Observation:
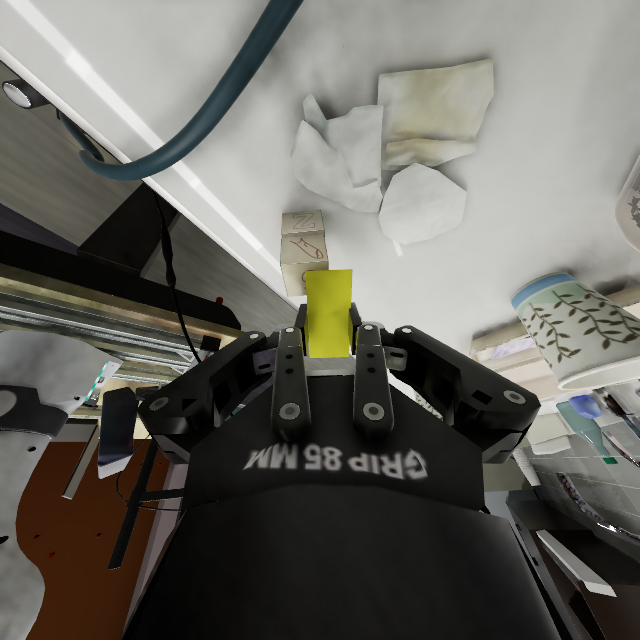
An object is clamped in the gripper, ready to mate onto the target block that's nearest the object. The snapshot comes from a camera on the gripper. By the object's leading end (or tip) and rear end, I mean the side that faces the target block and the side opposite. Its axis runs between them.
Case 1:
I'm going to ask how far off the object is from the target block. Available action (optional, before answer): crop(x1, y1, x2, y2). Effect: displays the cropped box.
crop(260, 210, 410, 360)
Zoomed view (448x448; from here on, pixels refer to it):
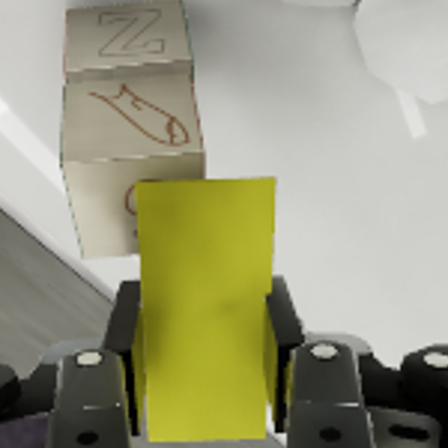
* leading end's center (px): [204, 283]
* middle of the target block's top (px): [139, 210]
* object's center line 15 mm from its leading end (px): [207, 328]
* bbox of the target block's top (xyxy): [57, 150, 207, 261]
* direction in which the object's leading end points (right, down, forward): [-0.01, -0.74, 0.68]
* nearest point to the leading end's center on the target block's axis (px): [140, 232]
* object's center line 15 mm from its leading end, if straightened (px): [212, 333]
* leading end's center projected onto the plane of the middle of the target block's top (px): [201, 263]
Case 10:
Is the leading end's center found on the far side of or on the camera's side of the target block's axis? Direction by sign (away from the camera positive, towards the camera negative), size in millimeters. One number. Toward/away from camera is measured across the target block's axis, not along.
20
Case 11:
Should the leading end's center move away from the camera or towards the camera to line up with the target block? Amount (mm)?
20 mm towards
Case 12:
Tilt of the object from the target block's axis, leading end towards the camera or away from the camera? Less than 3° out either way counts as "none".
away
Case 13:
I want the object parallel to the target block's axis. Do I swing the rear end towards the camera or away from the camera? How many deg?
6° away
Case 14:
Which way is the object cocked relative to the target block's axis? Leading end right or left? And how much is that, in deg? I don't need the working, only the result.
4° right
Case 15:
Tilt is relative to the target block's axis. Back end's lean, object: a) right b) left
b
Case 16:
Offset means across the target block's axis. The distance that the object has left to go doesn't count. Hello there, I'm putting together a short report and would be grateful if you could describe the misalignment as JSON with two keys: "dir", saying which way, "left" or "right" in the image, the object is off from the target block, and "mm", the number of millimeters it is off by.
{"dir": "right", "mm": 13}
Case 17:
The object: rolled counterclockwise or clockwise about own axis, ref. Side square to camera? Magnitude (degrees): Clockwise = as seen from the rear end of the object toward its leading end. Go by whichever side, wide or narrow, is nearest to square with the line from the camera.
3° clockwise
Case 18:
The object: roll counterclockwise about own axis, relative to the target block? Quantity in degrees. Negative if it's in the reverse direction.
-1
